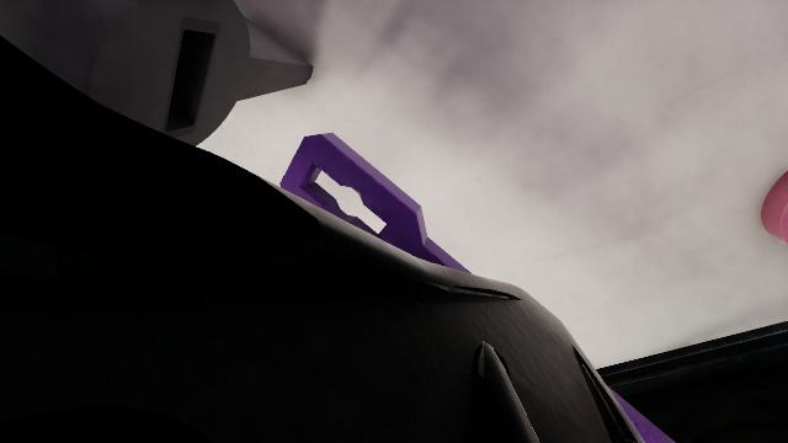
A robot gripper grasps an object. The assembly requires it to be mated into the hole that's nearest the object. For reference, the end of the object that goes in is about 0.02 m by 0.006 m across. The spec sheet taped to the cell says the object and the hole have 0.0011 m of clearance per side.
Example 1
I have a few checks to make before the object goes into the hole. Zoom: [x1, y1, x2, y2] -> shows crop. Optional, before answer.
[90, 0, 530, 440]
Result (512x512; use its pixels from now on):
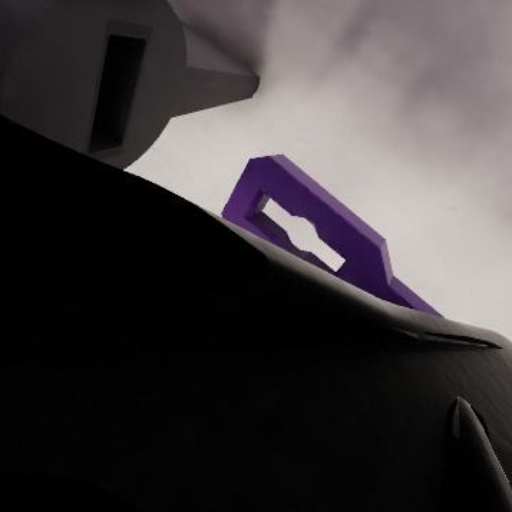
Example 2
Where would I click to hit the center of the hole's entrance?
(116, 98)
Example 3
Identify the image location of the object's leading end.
(242, 185)
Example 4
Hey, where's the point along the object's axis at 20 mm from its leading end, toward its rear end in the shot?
(316, 246)
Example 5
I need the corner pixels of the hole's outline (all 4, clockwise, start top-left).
(109, 34), (146, 39), (121, 145), (87, 153)
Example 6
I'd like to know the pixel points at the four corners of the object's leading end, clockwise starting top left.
(252, 152), (268, 150), (234, 212), (217, 219)
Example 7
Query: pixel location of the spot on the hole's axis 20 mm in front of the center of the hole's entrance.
(213, 163)
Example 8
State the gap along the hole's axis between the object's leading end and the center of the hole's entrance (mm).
25.7 mm
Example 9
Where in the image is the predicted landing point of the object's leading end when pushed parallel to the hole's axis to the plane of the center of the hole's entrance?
(126, 108)
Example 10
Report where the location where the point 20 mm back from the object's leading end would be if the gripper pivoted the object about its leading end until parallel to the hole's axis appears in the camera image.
(323, 238)
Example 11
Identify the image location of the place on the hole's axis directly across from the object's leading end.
(239, 180)
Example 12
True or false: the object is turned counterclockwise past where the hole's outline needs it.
False
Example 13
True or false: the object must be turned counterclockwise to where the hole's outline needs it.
True
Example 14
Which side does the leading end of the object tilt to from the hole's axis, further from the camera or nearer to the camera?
further
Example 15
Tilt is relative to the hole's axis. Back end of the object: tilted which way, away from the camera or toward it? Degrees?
Toward the camera, 8.7°
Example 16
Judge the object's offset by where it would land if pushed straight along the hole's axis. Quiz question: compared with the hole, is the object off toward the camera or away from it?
Away from it
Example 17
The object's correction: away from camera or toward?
Toward the camera.
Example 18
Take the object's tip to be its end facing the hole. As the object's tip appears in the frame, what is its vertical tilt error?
Tip tilted up
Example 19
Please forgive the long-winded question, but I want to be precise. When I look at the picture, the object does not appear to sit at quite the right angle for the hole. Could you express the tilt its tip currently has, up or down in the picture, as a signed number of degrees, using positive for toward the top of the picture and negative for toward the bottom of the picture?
+6.1°
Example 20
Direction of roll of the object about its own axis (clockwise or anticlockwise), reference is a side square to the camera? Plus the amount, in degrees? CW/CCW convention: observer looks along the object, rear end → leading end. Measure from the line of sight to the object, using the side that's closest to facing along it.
anticlockwise, 29.1°
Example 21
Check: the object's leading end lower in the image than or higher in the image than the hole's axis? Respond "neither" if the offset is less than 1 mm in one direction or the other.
neither
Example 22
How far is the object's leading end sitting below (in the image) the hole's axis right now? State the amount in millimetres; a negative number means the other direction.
0.6
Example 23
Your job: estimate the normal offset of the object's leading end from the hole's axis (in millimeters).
3.9 mm
